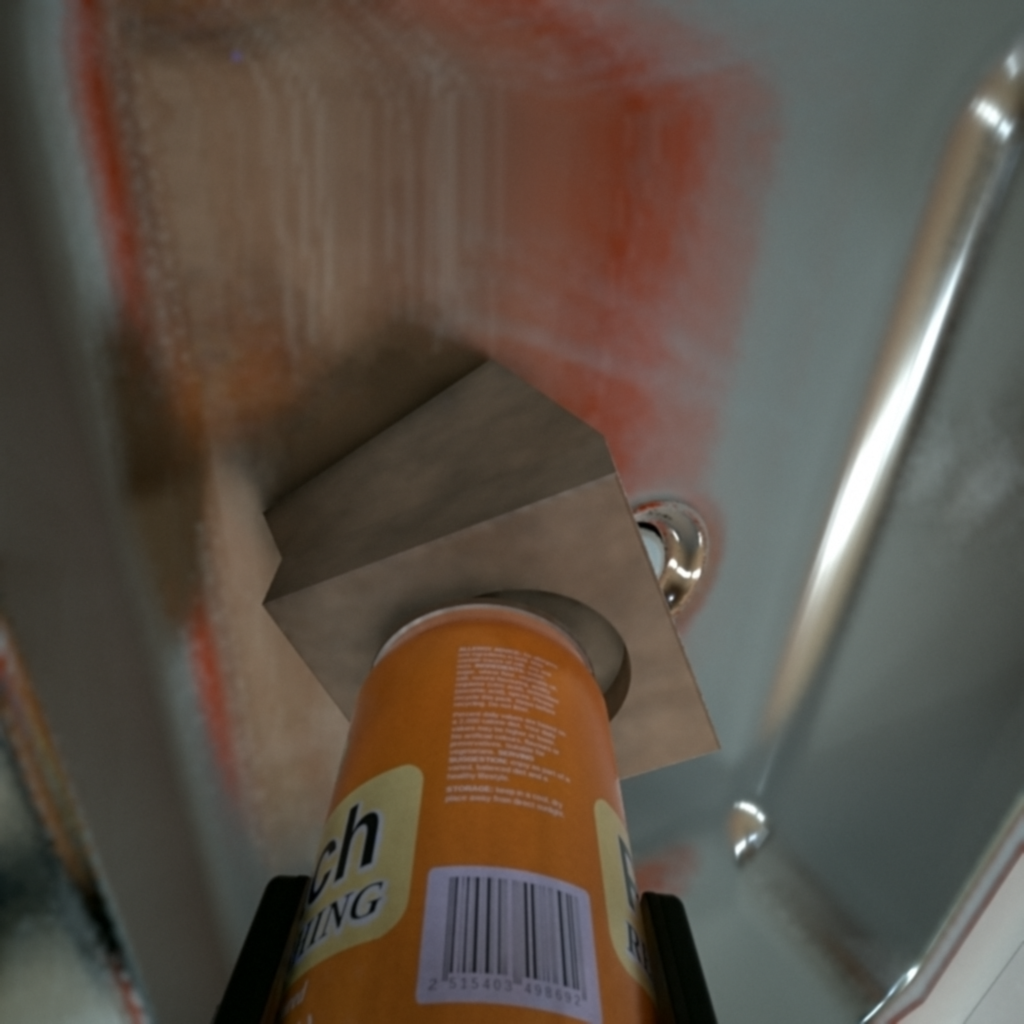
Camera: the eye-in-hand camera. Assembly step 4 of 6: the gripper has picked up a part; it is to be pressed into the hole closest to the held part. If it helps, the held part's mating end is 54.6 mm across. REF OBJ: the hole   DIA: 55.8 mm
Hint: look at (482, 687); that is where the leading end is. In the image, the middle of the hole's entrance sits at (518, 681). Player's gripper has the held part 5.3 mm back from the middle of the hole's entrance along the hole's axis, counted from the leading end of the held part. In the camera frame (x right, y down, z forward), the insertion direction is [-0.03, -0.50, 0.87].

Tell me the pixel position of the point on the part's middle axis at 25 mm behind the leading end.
(479, 771)
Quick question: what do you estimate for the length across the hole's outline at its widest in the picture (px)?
227
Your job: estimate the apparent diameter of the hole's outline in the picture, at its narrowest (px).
170
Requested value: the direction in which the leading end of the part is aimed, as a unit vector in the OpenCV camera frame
[-0.01, -0.48, 0.87]
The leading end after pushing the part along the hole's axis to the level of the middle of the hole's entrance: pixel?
(482, 671)
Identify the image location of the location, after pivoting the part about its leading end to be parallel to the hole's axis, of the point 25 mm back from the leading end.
(482, 773)
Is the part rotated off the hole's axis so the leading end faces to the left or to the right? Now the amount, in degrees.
1.4° right
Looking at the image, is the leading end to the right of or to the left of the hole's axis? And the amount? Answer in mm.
9 mm left
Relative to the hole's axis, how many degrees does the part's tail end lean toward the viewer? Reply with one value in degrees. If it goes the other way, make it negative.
+1.0
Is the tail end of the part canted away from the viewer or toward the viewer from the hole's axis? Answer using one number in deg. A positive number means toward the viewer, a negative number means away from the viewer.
+1.0
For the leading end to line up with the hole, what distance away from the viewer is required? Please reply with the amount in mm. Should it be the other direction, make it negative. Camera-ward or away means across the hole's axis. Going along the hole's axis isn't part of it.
+4
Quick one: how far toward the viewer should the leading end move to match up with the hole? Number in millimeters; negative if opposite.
-4
